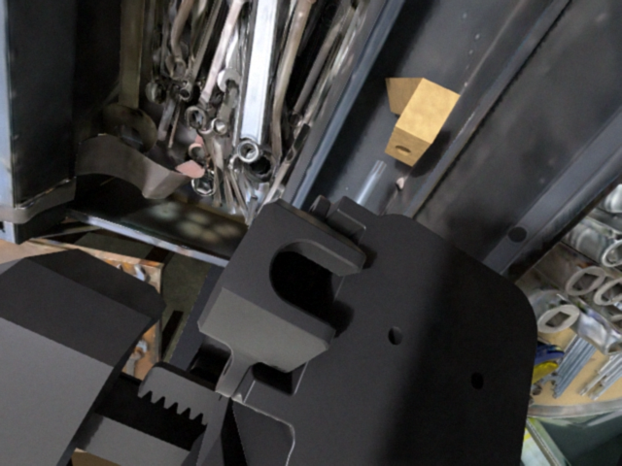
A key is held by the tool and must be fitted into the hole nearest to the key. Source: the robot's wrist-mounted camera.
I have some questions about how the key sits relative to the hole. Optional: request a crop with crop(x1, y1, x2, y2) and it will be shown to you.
crop(340, 110, 440, 210)
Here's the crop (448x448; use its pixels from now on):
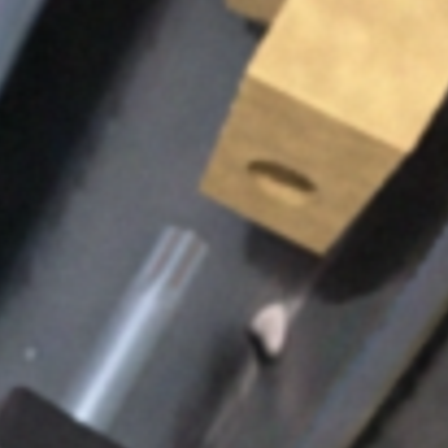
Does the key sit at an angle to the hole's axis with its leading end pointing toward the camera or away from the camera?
Away
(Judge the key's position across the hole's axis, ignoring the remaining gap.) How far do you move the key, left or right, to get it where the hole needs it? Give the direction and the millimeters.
7.8 mm right
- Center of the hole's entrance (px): (283, 183)
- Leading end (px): (188, 239)
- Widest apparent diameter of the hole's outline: 83 px
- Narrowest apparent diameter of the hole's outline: 32 px
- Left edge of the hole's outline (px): (247, 164)
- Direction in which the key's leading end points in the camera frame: [0.51, -0.86, 0.04]
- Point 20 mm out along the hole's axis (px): (212, 304)
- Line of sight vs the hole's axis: 69 degrees
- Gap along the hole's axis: 13.8 mm
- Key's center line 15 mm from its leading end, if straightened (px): (135, 329)
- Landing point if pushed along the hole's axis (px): (237, 154)
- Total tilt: 5 degrees
